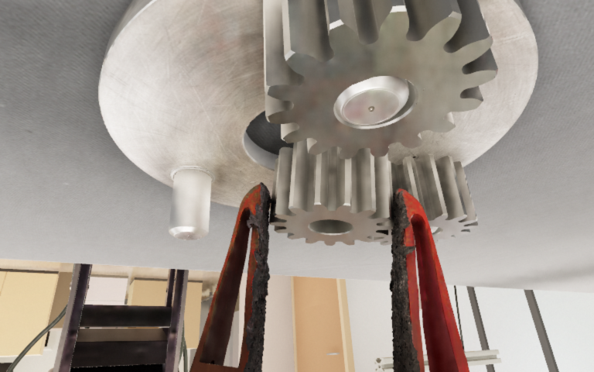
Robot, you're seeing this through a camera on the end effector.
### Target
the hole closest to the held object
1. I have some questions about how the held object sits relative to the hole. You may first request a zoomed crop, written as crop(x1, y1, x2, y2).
crop(170, 0, 490, 320)
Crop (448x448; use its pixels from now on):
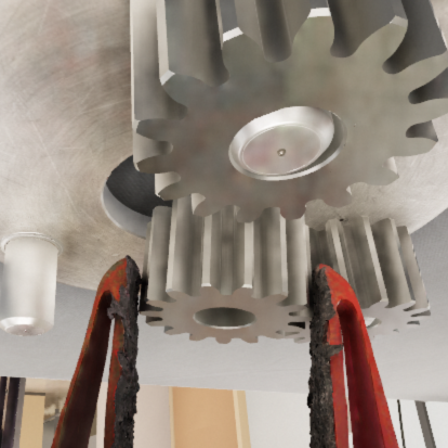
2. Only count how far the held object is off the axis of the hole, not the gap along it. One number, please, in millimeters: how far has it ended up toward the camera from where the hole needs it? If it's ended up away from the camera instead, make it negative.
-10 mm
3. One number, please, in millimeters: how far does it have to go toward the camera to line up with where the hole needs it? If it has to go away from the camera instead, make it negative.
+10 mm
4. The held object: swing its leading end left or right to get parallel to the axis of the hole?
left
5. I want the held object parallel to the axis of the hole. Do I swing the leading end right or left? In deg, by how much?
left, 6°
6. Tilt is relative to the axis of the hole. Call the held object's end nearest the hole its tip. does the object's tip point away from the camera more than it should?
yes
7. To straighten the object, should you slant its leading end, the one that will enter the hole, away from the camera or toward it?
toward
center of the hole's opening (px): [203, 199]
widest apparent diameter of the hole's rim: 202 px
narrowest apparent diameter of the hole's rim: 108 px
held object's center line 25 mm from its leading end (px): [224, 318]
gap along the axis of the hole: 4 mm
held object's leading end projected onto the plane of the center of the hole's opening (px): [225, 216]
